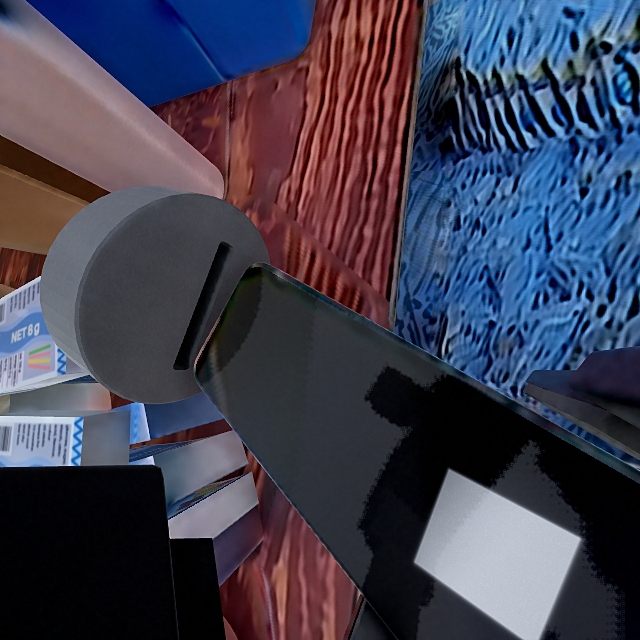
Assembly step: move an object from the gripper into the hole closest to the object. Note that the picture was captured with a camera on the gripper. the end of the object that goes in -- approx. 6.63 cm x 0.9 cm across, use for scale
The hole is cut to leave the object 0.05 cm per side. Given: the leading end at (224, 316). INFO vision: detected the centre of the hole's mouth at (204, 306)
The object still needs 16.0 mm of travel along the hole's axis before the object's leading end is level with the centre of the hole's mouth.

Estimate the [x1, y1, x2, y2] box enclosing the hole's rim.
[171, 239, 235, 370]

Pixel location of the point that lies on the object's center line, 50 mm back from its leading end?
(300, 382)

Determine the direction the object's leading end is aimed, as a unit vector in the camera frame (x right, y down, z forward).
[-0.74, -0.52, 0.42]

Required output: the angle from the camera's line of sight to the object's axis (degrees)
50°

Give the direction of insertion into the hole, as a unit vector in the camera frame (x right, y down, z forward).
[-0.85, -0.32, 0.42]

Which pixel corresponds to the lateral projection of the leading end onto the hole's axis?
(227, 316)

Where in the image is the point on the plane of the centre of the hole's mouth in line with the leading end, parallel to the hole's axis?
(201, 306)

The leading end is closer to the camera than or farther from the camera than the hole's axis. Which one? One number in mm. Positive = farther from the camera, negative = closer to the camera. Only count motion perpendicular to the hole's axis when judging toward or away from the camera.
-1.6

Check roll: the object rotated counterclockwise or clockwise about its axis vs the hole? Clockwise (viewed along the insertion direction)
counterclockwise

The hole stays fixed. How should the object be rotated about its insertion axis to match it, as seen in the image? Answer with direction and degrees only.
clockwise 3 degrees

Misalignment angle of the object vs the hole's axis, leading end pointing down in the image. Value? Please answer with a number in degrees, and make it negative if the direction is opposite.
-13

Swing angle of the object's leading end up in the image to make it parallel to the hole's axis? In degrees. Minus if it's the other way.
-13
